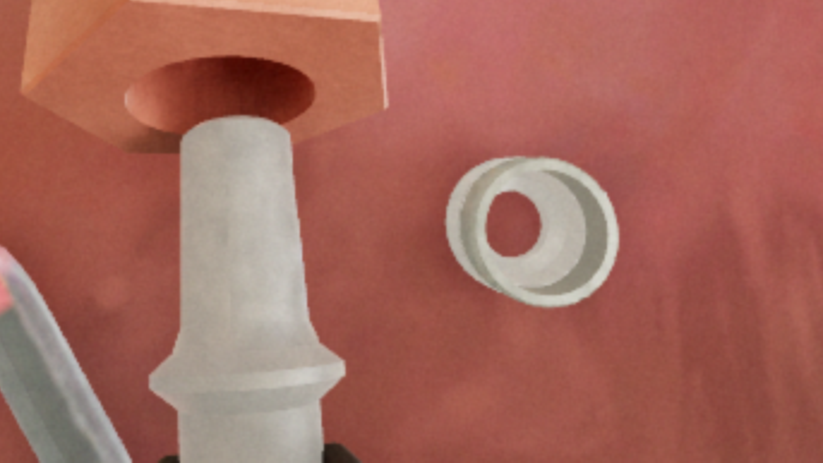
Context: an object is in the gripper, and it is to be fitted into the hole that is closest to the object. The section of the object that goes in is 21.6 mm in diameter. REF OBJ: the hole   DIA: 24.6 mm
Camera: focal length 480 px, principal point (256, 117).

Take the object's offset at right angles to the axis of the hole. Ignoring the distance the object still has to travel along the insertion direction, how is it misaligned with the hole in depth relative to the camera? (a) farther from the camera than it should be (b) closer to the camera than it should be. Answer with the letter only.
a
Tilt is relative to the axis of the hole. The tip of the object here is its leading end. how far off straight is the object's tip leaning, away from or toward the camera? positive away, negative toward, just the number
+2°
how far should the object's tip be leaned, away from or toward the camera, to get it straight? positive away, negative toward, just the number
-2°
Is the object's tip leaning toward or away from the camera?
It's leaning away from the camera.
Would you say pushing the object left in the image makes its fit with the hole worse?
No
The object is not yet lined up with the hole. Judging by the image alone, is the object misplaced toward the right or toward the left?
Toward the right
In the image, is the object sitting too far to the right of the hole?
Yes
